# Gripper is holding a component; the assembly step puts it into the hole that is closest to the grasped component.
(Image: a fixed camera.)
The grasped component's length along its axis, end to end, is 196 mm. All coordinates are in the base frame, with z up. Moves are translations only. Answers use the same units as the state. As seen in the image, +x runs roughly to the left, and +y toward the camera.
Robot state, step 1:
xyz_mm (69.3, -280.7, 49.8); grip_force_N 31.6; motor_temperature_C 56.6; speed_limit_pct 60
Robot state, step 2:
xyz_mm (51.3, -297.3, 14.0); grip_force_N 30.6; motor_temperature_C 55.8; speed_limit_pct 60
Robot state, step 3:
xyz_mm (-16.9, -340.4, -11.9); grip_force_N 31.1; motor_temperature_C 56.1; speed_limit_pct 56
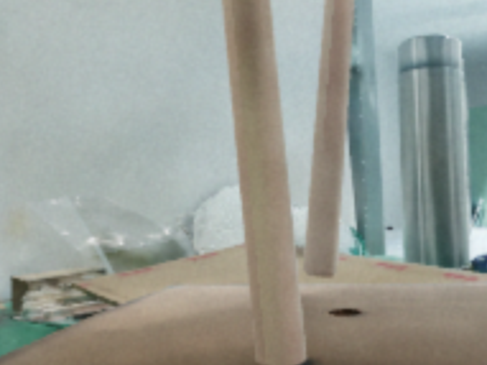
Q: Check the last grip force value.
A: 31.1 N

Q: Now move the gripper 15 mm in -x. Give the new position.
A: (-31.9, -340.4, -11.9)
